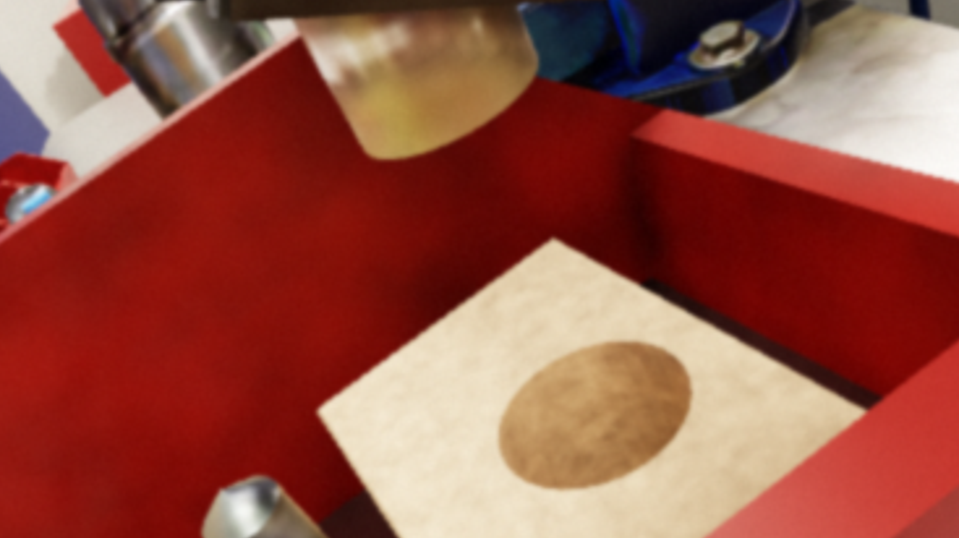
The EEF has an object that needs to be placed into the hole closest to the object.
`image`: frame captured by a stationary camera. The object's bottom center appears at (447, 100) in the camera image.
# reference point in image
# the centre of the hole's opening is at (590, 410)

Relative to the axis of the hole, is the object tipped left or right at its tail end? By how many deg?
1° right
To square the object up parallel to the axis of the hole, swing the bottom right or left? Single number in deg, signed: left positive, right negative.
-1
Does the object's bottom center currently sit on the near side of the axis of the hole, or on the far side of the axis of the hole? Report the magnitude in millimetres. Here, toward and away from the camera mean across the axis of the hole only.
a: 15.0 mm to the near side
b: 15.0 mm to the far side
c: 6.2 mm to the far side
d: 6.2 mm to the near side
c
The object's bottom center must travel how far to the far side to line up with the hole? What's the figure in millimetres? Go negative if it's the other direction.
-6.2
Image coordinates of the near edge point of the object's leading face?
(465, 135)
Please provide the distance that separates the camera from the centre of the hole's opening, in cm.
8.1 cm
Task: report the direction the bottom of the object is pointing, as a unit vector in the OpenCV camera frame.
[0.44, 0.68, 0.59]
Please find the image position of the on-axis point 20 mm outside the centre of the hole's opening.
(504, 239)
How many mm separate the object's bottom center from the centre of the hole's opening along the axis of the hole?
29.7 mm
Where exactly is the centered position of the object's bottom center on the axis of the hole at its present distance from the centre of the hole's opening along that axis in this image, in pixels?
(451, 133)
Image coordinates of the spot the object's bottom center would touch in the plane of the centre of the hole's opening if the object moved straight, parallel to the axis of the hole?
(579, 369)
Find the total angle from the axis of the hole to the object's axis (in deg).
1
